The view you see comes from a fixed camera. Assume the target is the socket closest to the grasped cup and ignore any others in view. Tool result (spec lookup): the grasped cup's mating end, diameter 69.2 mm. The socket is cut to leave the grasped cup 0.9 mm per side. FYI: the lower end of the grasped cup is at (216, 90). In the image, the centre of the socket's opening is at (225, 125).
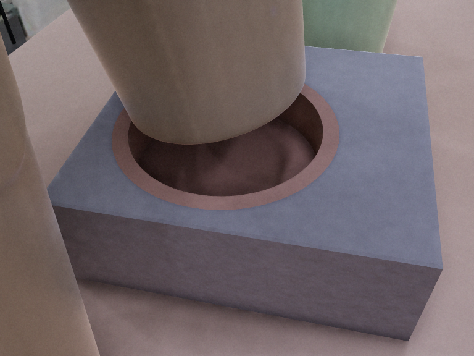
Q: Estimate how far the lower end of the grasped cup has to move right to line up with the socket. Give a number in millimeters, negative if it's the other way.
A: 2.5
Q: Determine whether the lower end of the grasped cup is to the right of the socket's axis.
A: No
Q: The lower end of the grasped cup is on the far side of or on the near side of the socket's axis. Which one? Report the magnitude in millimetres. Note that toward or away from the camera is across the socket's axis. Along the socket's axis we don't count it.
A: Far side, 11.9 mm
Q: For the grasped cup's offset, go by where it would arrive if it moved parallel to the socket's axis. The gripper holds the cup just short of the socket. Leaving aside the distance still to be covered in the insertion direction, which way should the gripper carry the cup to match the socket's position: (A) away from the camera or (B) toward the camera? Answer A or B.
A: B
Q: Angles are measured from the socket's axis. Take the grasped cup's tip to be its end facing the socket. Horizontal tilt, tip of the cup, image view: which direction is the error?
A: Right
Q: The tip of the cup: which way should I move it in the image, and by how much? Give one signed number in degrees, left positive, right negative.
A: 11°
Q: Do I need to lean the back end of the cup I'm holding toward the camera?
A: Yes.
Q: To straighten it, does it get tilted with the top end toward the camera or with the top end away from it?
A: Top toward
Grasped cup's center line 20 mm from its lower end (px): (203, 41)
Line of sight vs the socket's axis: 52°
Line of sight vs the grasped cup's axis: 60°
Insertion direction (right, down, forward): [0.02, 0.71, 0.70]
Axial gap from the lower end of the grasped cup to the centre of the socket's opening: 7.4 mm
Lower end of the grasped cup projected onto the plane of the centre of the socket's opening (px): (217, 106)
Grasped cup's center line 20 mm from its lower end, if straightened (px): (214, 41)
